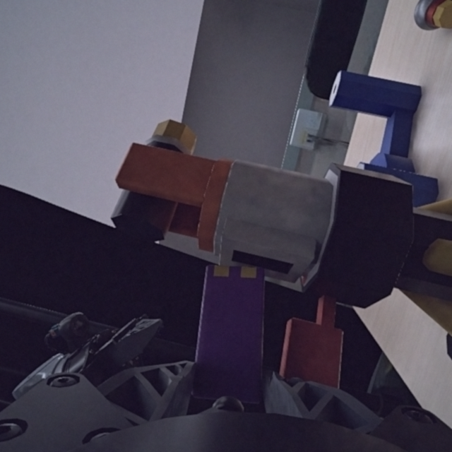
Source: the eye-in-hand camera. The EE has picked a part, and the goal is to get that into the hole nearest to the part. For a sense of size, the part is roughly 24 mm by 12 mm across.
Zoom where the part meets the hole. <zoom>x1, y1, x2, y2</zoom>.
<zoom>110, 192, 370, 452</zoom>
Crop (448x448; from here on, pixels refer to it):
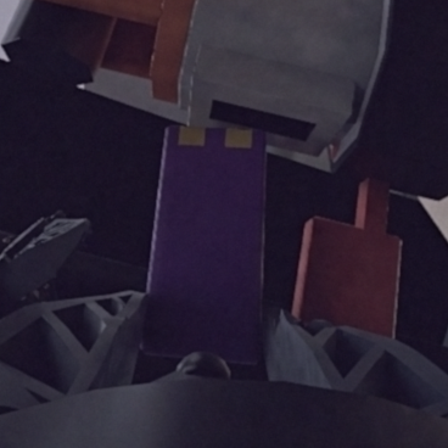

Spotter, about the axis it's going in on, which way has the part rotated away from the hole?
Counterclockwise

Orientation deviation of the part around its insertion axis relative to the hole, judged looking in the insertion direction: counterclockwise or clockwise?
counterclockwise

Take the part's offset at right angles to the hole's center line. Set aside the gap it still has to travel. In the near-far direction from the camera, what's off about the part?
It's too far from the camera.

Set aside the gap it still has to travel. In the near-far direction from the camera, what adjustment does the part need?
Move it nearer the camera.

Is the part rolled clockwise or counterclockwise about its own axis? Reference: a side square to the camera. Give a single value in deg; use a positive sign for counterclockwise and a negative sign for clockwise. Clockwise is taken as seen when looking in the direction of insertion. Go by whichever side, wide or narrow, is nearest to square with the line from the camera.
5

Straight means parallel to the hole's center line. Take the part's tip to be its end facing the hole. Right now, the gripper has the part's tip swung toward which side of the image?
Left

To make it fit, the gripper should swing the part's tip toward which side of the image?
Right

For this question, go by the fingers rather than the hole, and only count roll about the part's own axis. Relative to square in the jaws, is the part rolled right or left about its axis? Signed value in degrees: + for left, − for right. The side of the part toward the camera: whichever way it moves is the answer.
8
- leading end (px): (217,135)
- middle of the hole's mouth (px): (260,121)
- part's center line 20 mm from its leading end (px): (211,217)
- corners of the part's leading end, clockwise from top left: (165,123), (267,128), (266,146), (172,141)
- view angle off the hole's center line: 68 degrees
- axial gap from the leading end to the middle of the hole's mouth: 5 mm
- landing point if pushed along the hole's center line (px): (222,115)
